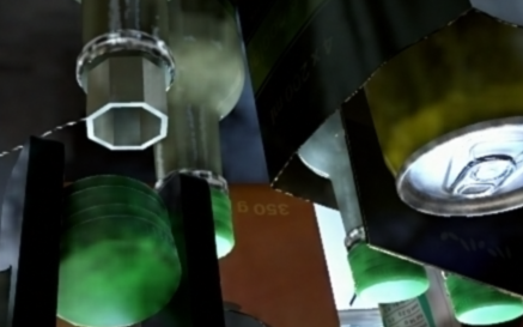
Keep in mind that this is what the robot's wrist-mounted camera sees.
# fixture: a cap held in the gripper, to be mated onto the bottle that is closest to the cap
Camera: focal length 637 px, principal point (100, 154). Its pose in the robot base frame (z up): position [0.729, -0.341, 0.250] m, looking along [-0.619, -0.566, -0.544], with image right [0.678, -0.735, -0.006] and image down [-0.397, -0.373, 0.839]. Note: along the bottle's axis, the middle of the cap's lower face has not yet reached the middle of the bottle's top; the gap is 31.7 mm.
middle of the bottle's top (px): (127, 127)
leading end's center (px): (101, 220)
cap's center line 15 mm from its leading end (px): (110, 278)
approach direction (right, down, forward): [0.01, -0.84, 0.54]
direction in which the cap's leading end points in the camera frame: [-0.11, -0.60, 0.79]
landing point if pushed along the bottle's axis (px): (102, 94)
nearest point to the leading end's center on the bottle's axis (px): (129, 248)
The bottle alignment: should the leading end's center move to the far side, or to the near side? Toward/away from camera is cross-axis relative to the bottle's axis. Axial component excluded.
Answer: far side
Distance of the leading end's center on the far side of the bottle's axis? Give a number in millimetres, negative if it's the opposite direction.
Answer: -12.8
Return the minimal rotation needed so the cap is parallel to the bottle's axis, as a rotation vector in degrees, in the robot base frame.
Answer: [8, -19, 0]
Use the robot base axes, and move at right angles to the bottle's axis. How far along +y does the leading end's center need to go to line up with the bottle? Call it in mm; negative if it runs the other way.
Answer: -13.1
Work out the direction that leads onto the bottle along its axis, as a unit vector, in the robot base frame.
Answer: [0.00, 0.00, -1.00]
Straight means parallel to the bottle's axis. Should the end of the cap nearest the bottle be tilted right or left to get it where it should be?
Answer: right
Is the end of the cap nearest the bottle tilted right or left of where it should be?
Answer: left
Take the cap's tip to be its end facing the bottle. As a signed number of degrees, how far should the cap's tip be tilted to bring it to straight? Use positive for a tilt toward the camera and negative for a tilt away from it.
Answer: +19.5°
